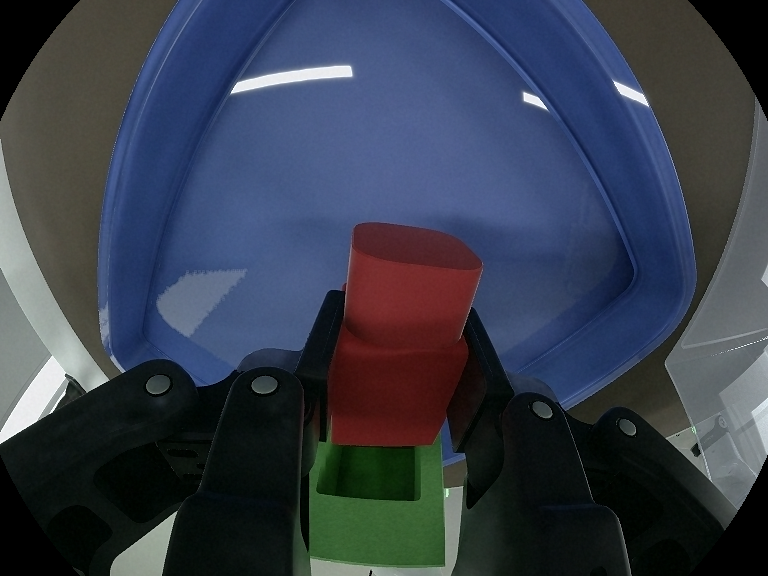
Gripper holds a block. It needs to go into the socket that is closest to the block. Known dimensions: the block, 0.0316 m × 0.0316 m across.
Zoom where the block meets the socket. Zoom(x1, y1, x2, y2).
zoom(110, 186, 500, 576)
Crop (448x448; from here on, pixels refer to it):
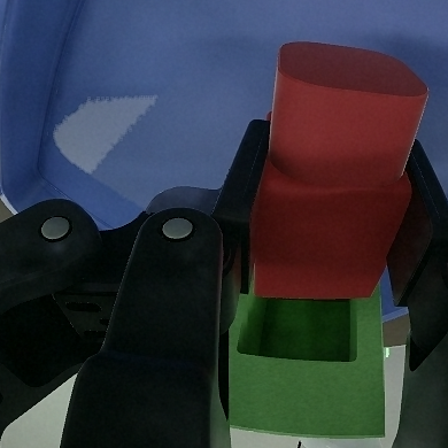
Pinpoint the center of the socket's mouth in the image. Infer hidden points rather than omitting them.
[300, 307]
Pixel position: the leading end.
[310, 254]
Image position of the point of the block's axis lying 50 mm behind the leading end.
[344, 96]
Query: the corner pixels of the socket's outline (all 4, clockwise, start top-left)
[254, 258], [356, 263], [356, 361], [235, 352]
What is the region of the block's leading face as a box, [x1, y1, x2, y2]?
[253, 213, 372, 298]
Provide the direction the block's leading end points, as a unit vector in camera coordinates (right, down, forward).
[-0.15, 0.88, 0.45]
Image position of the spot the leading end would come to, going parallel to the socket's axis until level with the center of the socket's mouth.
[311, 271]
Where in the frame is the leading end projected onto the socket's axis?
[298, 293]
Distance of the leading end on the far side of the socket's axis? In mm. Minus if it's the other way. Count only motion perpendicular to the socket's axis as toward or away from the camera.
+12.6
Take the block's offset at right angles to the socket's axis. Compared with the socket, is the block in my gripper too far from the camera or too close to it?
It's too far from the camera.
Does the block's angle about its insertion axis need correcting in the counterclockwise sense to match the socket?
No.
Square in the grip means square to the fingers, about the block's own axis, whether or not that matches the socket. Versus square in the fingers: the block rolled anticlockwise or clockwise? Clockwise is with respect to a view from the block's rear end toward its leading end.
Anticlockwise
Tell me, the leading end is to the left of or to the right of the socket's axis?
Right
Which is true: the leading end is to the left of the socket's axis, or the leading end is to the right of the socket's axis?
Right
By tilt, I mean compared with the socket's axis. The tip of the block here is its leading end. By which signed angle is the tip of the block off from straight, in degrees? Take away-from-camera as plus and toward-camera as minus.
-6°
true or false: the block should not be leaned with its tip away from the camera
false
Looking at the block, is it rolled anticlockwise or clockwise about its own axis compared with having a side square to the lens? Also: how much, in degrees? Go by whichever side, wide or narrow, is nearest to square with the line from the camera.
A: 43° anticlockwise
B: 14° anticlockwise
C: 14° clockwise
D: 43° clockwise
B
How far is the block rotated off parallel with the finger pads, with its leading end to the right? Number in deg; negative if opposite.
-1
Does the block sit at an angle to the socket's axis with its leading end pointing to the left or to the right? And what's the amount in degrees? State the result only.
Left, 11°
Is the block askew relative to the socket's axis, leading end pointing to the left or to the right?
Left
